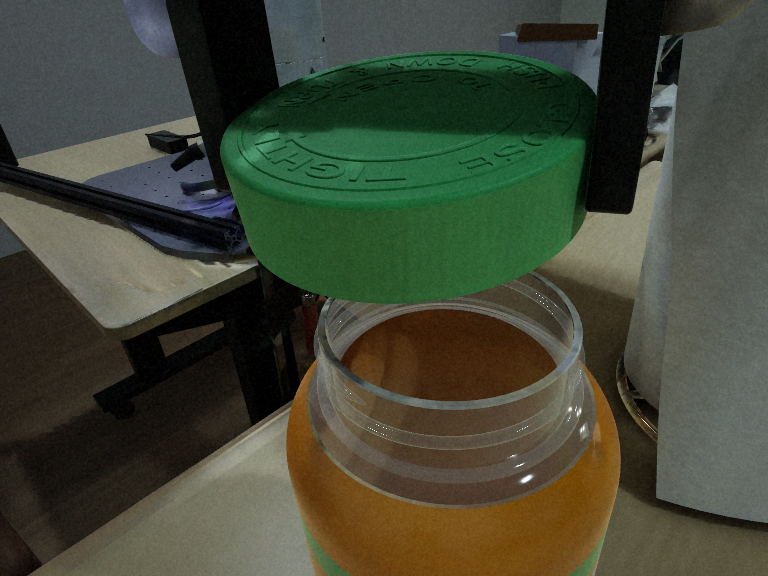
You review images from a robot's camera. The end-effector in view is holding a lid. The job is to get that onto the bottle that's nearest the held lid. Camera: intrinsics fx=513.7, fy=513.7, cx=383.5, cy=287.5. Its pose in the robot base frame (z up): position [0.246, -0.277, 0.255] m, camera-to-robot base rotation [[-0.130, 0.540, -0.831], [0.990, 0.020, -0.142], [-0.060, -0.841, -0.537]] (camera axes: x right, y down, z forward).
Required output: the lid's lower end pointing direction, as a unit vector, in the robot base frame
[-0.13, 0.04, -0.99]
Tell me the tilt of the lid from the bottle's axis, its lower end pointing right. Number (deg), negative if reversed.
+2.9
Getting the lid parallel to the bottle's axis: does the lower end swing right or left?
left
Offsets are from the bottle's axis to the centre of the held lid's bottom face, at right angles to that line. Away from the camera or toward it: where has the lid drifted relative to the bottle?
Away from it
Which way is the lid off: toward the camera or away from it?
Away from the camera, 2 mm.
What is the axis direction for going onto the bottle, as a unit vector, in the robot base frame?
[0.00, 0.00, -1.00]
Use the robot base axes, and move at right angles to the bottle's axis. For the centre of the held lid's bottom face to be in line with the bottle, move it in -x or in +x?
+x
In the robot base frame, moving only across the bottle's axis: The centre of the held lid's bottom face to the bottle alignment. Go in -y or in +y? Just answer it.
+y
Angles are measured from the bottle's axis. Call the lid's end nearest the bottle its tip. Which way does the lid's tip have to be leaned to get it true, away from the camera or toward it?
Toward
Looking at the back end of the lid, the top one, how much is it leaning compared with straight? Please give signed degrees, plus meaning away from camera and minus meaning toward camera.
-7.5°
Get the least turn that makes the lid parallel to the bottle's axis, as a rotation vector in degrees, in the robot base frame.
[-2, -8, 0]
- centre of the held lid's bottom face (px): (411, 192)
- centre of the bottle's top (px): (445, 313)
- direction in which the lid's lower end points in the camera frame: [0.12, 0.76, 0.64]
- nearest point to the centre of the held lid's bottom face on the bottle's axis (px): (446, 194)
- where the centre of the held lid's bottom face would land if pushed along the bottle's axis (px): (415, 308)
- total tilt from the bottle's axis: 8.0°
